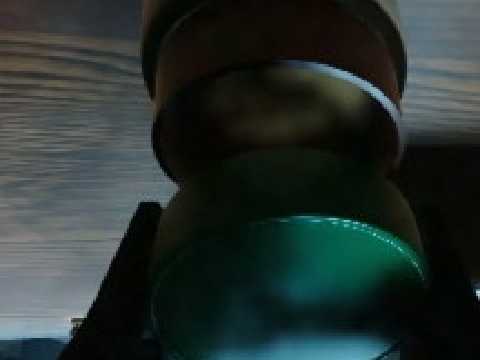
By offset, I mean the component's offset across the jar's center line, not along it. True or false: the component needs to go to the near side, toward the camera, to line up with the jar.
True
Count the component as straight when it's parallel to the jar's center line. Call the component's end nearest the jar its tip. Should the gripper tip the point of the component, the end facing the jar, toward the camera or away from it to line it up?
Toward the camera
